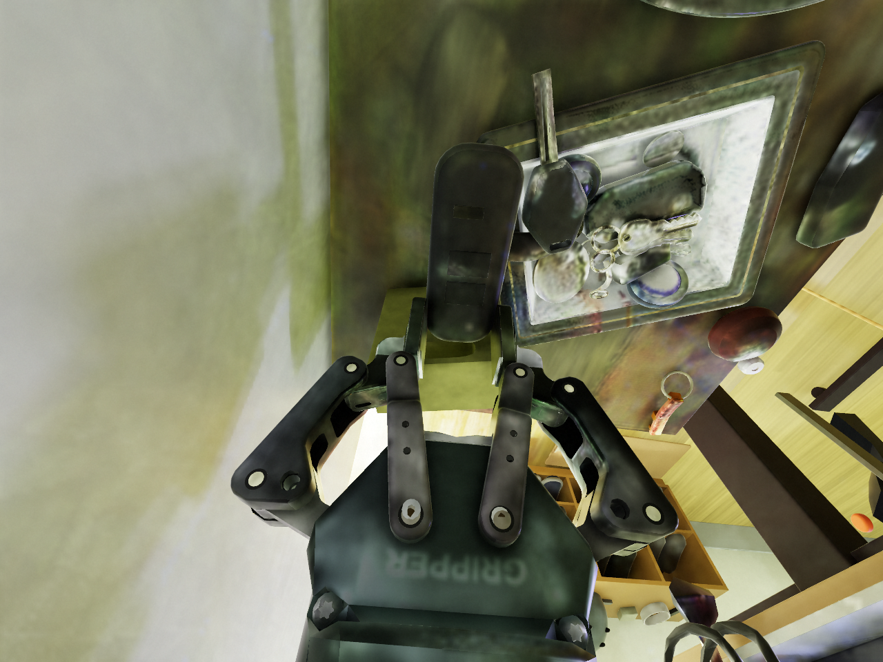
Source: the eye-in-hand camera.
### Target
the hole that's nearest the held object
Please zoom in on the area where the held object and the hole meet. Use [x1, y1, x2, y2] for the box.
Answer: [280, 60, 620, 400]
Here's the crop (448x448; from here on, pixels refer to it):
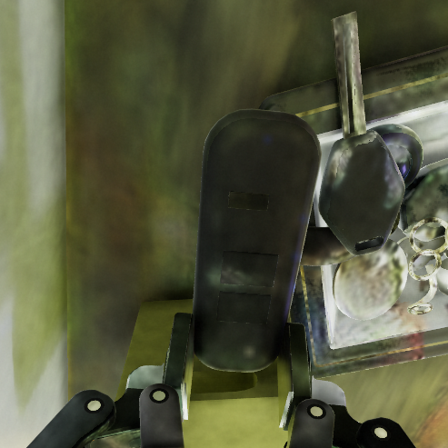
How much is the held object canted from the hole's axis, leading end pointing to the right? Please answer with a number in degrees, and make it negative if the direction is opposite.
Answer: -8
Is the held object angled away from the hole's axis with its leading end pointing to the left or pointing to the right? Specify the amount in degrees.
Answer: Left, 8 degrees
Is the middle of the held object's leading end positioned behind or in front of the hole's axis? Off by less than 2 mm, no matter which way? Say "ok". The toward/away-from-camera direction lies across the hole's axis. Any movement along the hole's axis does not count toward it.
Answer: ok
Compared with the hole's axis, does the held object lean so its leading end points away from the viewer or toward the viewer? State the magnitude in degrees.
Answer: Away, 2 degrees
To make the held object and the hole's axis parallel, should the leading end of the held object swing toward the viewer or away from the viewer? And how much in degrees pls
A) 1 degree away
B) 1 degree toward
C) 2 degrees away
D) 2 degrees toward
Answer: D
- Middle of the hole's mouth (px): (212, 381)
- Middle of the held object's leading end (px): (233, 367)
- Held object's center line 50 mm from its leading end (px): (248, 252)
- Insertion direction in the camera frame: [0.06, 0.82, 0.57]
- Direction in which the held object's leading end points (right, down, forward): [-0.08, 0.80, 0.59]
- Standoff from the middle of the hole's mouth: 7 mm
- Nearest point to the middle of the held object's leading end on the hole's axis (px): (211, 367)
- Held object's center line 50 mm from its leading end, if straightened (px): (227, 251)
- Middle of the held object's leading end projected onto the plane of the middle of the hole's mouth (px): (233, 381)
